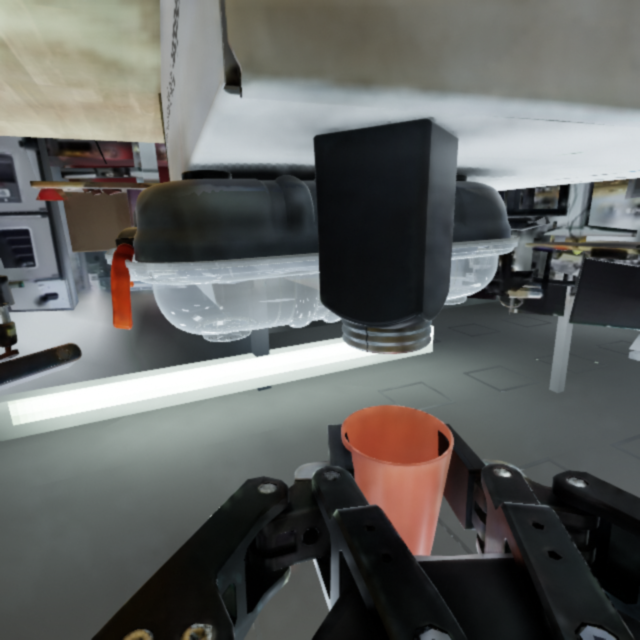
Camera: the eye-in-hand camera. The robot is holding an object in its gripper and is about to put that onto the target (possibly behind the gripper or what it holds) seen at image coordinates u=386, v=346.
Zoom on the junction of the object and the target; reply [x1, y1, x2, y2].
[270, 310, 550, 590]
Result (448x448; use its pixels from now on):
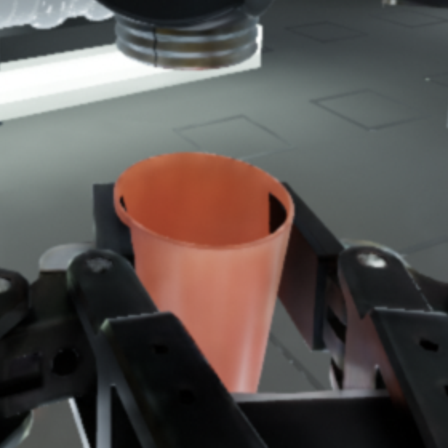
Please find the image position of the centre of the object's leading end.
[201, 191]
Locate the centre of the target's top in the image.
[186, 59]
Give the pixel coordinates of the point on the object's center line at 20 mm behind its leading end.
[198, 267]
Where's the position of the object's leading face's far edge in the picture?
[201, 151]
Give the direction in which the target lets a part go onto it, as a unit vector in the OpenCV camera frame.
[-0.03, -0.97, -0.25]
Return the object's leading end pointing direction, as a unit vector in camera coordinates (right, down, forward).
[-0.01, -0.97, -0.25]
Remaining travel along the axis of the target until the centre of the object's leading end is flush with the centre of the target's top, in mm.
31 mm
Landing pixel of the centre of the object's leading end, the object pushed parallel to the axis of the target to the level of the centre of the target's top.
[204, 62]
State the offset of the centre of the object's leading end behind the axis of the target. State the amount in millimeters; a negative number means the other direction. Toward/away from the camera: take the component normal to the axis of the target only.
-2
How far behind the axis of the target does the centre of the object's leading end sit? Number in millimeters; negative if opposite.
-2
